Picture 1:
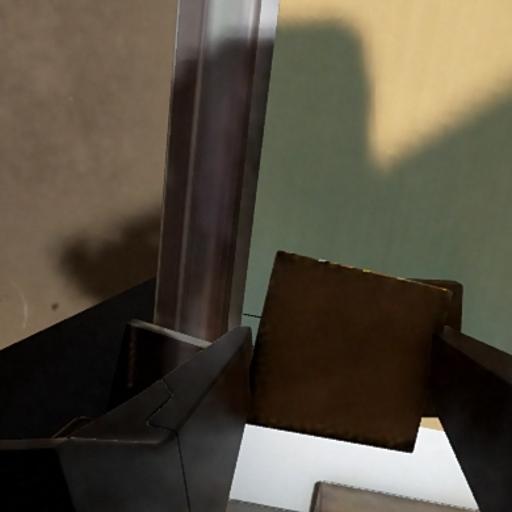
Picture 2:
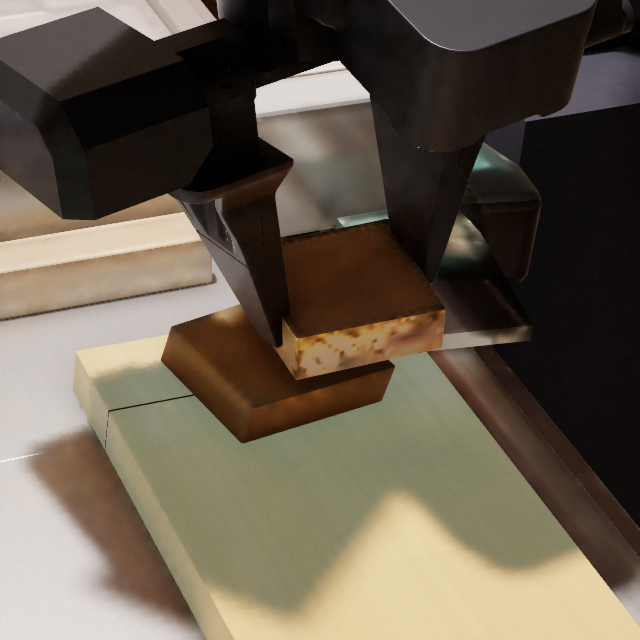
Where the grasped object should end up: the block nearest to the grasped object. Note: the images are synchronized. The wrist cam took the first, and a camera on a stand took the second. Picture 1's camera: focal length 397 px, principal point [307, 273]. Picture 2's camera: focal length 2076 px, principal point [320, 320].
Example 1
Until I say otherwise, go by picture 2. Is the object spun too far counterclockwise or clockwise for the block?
Clockwise
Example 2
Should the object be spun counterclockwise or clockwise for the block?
Counterclockwise
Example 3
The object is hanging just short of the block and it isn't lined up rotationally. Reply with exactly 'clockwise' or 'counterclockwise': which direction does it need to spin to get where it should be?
counterclockwise
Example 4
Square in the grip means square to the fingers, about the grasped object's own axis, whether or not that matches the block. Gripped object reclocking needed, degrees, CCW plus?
+14.6°
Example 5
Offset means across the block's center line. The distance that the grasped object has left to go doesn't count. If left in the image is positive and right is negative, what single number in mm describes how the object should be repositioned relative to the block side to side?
+15.4 mm
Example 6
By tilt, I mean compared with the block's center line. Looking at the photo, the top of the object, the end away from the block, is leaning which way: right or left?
left
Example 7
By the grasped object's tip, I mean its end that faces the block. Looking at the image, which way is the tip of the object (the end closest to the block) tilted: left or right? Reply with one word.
right
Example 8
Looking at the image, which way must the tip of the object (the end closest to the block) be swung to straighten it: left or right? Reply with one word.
left
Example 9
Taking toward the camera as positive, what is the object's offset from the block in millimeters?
-4.2 mm
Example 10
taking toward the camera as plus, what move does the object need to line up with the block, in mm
+4.2 mm
